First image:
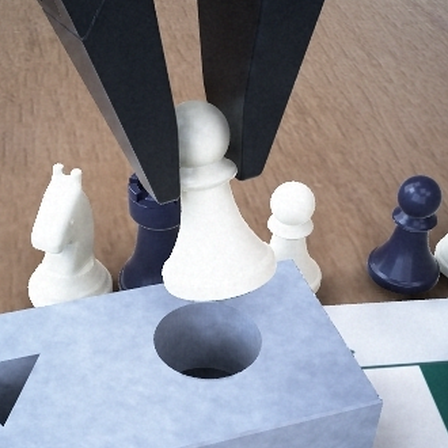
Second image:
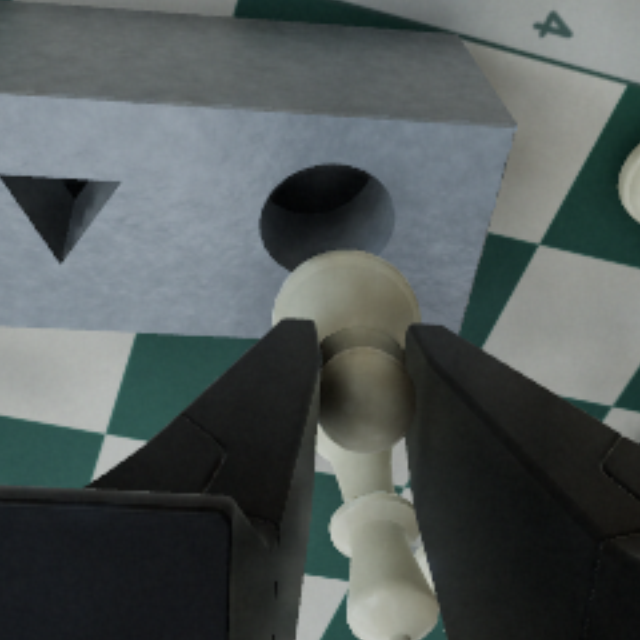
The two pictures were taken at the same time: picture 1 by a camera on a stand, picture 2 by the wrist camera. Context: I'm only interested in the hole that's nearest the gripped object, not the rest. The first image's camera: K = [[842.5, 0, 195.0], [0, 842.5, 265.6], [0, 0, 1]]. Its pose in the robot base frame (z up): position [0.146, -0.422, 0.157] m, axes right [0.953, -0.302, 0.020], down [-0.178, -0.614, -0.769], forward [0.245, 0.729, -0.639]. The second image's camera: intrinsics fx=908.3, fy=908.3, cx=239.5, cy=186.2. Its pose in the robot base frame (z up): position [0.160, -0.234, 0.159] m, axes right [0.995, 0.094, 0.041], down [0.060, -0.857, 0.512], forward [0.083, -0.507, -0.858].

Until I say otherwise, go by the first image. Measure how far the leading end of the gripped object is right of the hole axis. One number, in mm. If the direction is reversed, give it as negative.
+2
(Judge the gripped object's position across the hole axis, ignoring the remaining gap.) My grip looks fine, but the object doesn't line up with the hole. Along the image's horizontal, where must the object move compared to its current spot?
To the left of it.
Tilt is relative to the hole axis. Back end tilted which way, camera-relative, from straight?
Away from the camera.
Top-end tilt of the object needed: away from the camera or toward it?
The top end needs tilting 15° toward the camera.
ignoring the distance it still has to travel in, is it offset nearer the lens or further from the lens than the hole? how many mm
nearer the lens, 3 mm
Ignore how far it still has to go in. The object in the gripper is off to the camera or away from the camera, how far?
To the camera, 3 mm.
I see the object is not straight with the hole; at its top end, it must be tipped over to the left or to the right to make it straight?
It must be tipped to the right.
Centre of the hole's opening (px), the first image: [207, 338]
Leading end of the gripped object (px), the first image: [220, 277]
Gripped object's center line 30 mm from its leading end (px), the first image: [191, 116]
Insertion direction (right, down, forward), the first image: [-0.02, 0.77, 0.64]
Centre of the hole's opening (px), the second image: [327, 223]
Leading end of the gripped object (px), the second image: [345, 317]
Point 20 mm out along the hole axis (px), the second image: [345, 302]
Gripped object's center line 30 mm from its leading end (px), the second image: [367, 413]
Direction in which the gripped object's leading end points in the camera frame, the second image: [0.03, -0.21, 0.98]
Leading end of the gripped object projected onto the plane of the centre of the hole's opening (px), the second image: [328, 242]
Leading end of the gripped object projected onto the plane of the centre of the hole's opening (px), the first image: [217, 350]
